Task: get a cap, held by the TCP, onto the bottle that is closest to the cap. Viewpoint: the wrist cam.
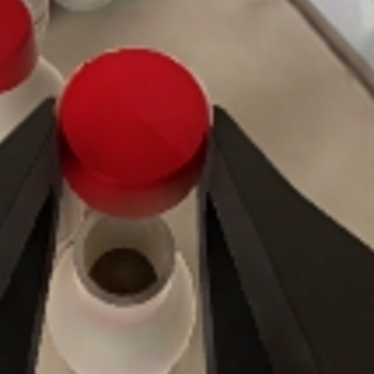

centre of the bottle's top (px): (124, 251)
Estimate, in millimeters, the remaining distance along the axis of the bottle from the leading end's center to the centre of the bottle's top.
Unclear from nearly end-on: roughly 28 to 44 mm. A look from the side would help.
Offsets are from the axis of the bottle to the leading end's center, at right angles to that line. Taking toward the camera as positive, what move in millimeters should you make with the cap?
9.4 mm
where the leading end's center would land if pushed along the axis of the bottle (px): (128, 206)
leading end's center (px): (132, 146)
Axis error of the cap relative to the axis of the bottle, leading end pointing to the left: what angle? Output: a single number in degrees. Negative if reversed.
0
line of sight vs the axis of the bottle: 14°
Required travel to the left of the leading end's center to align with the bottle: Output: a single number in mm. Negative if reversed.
0.2
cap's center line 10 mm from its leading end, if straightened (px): (133, 122)
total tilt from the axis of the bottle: 1°
